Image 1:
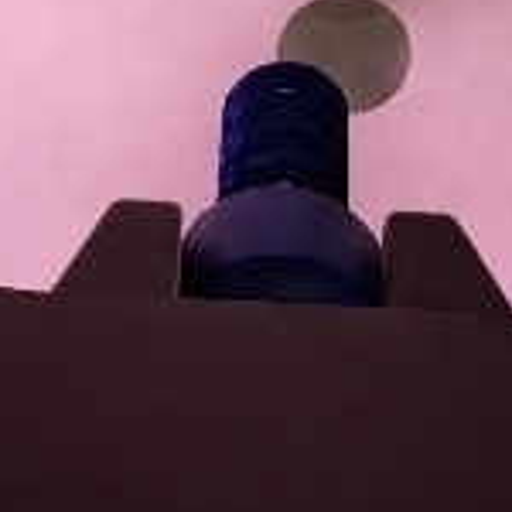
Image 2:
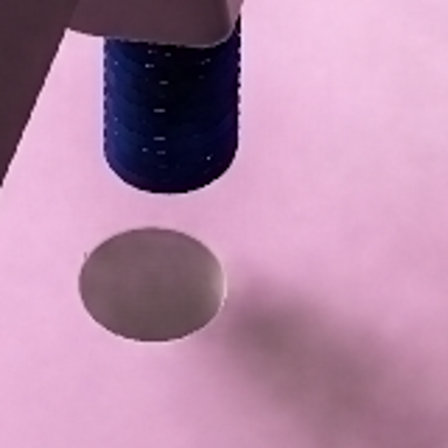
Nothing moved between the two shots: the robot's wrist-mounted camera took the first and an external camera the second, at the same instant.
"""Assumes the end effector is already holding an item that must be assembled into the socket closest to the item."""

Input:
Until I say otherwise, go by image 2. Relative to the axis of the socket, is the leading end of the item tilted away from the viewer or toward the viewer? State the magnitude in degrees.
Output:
toward, 1°
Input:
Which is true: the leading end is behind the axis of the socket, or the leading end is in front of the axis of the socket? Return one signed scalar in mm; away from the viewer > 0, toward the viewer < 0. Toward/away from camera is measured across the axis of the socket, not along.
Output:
+3.8
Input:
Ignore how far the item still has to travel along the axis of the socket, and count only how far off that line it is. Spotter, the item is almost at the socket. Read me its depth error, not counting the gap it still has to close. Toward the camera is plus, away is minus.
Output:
-3.8 mm
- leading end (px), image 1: (285, 112)
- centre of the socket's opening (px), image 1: (344, 55)
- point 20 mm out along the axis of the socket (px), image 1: (345, 201)
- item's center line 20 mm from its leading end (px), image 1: (277, 272)
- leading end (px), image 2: (171, 148)
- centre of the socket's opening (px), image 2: (152, 283)
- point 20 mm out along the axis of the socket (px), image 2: (156, 72)
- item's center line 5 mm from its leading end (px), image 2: (172, 94)
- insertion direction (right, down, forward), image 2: [0.00, 0.60, 0.80]
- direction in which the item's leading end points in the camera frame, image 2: [0.00, 0.61, 0.79]
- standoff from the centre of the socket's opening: 8.5 mm
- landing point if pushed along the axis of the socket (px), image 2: (169, 237)
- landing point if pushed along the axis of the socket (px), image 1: (287, 53)
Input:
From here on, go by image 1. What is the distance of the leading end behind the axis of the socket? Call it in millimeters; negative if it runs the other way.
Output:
-0.1
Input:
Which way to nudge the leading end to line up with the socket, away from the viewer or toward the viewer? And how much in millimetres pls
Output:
away, 0.1 mm
